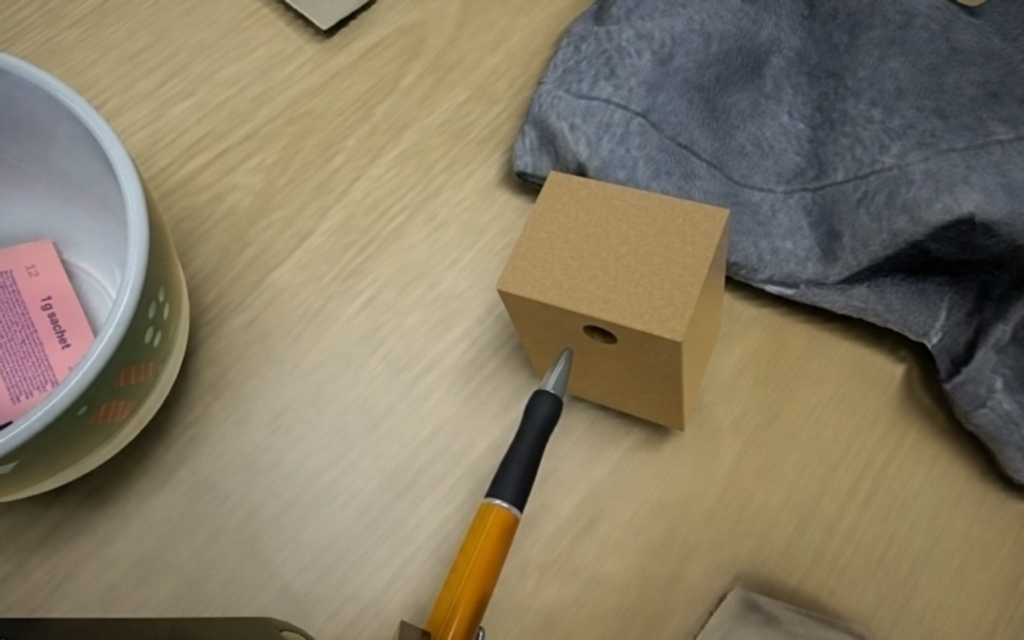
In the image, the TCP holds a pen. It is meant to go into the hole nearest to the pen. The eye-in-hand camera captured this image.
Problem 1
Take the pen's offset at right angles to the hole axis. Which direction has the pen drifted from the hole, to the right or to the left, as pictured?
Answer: It has drifted to the left.
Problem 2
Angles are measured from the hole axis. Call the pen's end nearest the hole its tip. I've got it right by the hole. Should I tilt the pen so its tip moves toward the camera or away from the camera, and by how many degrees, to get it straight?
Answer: Tip toward the camera, 11°
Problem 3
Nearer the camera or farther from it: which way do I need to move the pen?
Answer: Nearer the camera.
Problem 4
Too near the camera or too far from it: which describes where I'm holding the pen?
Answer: Too far from it.
